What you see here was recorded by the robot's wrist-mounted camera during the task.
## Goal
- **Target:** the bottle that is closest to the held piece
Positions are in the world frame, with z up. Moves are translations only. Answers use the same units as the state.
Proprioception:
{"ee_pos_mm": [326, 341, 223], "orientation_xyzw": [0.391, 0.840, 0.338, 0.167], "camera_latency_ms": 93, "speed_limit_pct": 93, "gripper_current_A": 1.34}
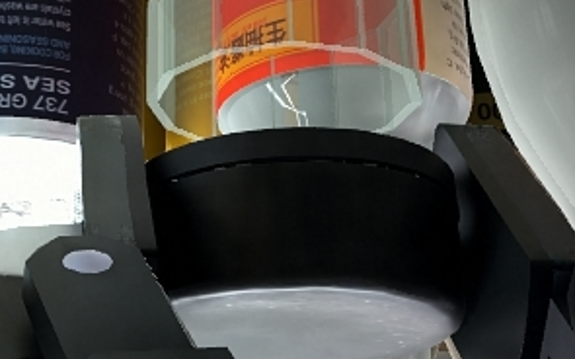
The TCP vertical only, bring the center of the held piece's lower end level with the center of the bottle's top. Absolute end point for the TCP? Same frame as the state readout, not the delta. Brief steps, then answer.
Now at [326, 341, 223]
Move by [0, 0, -12]
x: 326 + 0 = 326
y: 341 + 0 = 341
z: 223 - 12 = 211
Final answer: [326, 341, 211]

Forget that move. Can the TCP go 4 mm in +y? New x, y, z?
[326, 345, 223]
